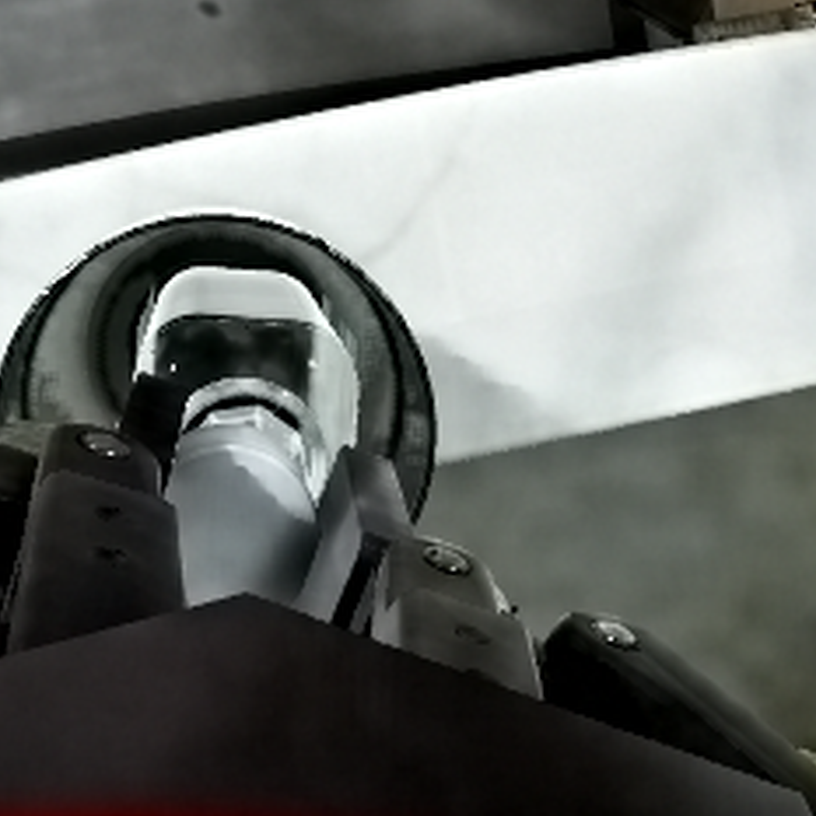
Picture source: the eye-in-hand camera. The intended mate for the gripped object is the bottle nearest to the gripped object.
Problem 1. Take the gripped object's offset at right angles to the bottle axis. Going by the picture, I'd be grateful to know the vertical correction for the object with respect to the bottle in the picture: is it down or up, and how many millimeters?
Up, 2.5 mm

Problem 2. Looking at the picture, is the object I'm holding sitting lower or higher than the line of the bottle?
lower
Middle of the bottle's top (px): [245, 483]

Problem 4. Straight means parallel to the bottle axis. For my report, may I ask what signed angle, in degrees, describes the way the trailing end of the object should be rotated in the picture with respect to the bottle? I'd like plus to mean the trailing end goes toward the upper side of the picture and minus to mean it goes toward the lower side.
-2.4°

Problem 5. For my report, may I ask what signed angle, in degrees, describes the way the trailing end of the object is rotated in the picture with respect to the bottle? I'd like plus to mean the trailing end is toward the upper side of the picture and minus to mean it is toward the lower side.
+2.4°
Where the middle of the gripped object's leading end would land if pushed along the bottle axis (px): [224, 501]

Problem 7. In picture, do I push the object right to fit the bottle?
Yes

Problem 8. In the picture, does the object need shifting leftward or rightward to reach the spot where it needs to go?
It needs shifting rightward.

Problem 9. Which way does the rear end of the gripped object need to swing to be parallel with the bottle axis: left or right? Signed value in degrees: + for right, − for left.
-0.2

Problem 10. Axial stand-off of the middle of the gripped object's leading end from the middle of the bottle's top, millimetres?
Can't tell exactly from nearly end-on: about 0 to 20 mm. A side view would help.
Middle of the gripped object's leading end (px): [224, 507]
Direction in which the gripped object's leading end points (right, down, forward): [-0.01, -0.21, 0.98]
